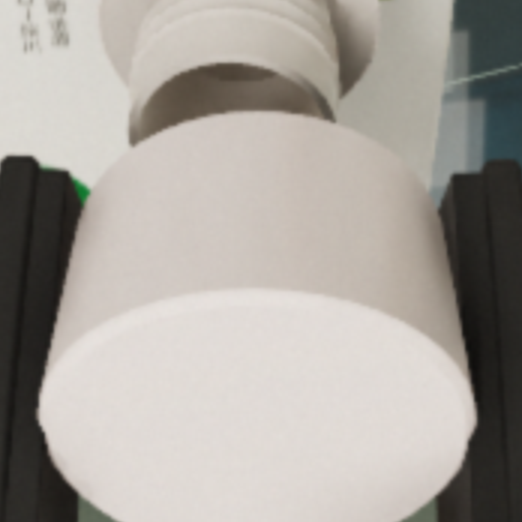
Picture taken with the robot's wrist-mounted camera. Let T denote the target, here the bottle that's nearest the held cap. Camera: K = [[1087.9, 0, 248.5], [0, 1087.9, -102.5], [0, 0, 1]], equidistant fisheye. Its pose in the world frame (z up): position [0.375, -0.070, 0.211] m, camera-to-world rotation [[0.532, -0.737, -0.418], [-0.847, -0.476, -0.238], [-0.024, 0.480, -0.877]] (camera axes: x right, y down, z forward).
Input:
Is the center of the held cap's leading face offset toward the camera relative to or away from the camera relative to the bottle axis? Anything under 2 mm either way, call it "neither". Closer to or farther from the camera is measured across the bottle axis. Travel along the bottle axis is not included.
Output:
neither
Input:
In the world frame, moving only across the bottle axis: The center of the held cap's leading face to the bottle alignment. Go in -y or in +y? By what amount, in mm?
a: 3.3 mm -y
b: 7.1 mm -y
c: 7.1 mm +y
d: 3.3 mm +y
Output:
d
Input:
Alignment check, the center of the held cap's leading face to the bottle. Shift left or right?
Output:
left
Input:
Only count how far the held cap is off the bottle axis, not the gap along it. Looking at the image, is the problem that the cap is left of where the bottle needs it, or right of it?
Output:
It's right of it.
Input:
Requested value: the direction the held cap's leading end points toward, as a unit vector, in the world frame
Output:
[-0.08, -0.04, -1.00]
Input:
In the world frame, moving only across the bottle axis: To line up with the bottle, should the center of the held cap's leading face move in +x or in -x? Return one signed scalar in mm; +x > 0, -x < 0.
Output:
-1.9
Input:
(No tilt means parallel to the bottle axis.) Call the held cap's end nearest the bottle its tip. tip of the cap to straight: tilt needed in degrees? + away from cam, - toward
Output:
-5.1°
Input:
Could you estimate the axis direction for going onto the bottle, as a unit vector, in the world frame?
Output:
[0.00, 0.00, -1.00]
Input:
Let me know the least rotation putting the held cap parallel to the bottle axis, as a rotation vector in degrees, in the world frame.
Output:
[3, -4, 0]
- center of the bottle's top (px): (232, 137)
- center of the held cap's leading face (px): (259, 258)
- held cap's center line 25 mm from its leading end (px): (256, 435)
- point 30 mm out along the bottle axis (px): (221, 325)
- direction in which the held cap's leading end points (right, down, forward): [0.02, -0.40, 0.92]
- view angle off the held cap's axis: 42.6 degrees
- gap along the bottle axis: 20.2 mm
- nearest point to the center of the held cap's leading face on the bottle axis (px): (225, 256)
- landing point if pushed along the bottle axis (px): (262, 138)
